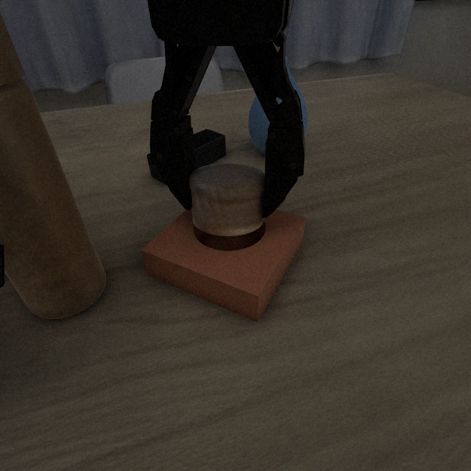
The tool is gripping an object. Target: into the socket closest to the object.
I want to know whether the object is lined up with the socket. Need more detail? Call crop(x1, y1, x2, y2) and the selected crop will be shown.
crop(170, 160, 300, 290)
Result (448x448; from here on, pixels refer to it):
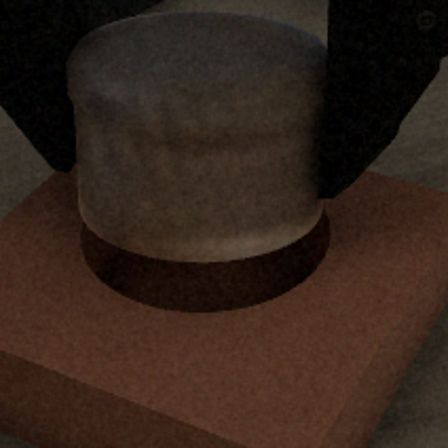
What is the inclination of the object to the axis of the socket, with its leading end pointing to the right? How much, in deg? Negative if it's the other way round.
-2
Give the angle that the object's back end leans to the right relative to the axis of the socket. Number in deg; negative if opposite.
+2
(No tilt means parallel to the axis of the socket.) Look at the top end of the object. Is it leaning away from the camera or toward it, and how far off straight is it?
Away from the camera, 9 degrees
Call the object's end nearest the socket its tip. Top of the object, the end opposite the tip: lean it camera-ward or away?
Camera-ward
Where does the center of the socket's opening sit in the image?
(205, 228)
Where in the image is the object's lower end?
(201, 203)
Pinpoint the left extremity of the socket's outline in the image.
(80, 233)
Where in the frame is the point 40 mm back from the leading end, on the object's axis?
(200, 59)
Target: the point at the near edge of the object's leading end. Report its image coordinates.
(204, 265)
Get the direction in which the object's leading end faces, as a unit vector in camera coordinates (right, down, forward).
[-0.01, 0.86, 0.51]
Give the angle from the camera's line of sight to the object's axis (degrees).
63°
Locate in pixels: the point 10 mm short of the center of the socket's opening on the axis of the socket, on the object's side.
(204, 198)
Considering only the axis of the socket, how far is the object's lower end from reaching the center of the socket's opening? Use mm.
7.5 mm
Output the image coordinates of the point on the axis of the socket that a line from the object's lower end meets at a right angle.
(204, 206)
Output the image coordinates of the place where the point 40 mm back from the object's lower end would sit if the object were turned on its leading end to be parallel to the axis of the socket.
(195, 70)
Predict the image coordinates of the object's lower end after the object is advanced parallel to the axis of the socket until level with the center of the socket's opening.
(202, 226)
